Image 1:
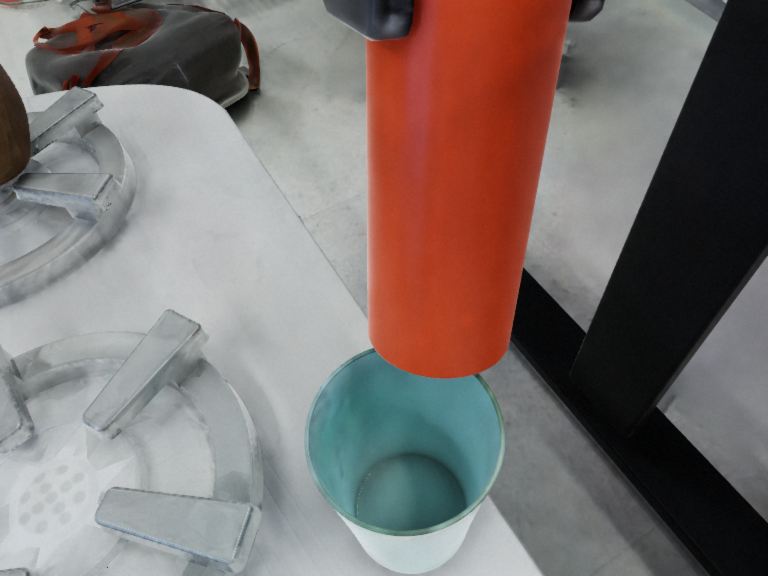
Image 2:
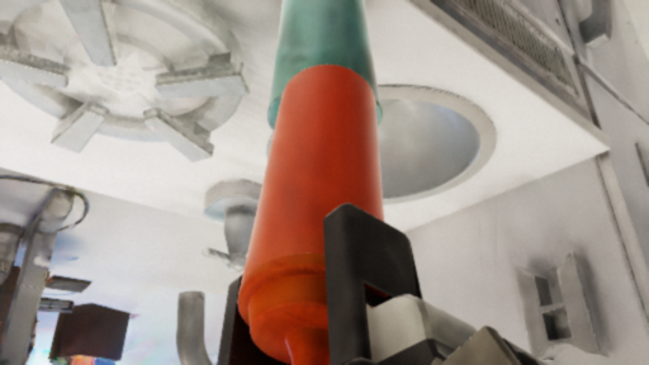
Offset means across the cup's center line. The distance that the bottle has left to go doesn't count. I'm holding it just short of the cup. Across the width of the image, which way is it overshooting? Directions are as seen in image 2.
To the right.
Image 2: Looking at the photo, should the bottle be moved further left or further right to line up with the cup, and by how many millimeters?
Further left, 1.3 mm
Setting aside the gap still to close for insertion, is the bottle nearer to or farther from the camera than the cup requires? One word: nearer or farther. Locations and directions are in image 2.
nearer
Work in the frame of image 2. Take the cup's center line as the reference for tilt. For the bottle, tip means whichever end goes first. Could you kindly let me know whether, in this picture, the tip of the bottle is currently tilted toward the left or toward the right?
The tip is tilted toward the right.
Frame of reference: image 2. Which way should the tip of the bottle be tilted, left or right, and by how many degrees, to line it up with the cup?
Left, 3 degrees
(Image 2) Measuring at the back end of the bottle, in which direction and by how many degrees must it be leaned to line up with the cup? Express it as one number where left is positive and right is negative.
-3°
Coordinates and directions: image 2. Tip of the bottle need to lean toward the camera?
Yes
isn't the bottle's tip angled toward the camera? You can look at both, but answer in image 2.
no
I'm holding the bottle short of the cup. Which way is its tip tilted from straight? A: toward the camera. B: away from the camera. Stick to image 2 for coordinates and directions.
B
